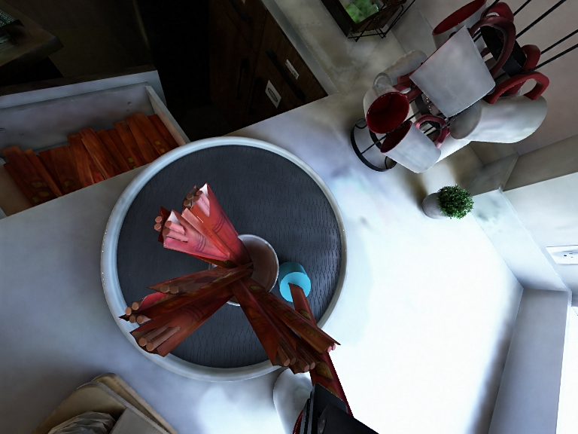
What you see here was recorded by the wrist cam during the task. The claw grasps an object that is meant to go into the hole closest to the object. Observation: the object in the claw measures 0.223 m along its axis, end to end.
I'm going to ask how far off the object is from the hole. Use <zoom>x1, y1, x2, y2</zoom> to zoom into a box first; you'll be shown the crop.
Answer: <zoom>240, 250, 340, 350</zoom>
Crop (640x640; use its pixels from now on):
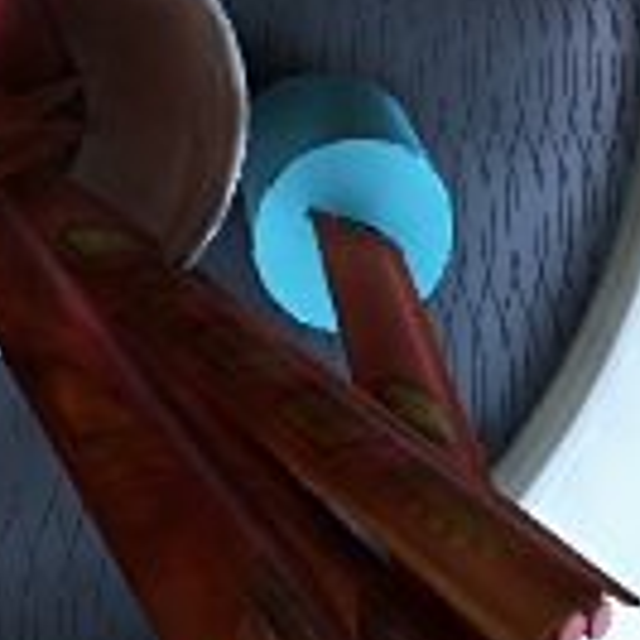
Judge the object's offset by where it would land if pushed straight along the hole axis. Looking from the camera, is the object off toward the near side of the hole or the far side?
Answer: Near side
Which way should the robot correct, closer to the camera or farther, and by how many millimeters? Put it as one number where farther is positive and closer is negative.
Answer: +4.7 mm
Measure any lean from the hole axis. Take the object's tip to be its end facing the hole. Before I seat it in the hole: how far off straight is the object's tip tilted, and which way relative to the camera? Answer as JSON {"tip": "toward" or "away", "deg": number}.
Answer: {"tip": "away", "deg": 5}
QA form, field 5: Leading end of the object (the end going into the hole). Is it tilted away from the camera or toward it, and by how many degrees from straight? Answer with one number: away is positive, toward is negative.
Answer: 5°
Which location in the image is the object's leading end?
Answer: (350, 222)
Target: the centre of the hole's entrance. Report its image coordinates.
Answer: (354, 235)
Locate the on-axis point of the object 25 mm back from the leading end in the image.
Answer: (363, 261)
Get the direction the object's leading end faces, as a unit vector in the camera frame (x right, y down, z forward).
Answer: [-0.09, -0.02, 1.00]
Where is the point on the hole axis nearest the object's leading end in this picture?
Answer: (354, 238)
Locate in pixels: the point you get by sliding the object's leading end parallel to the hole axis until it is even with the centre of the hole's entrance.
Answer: (349, 219)
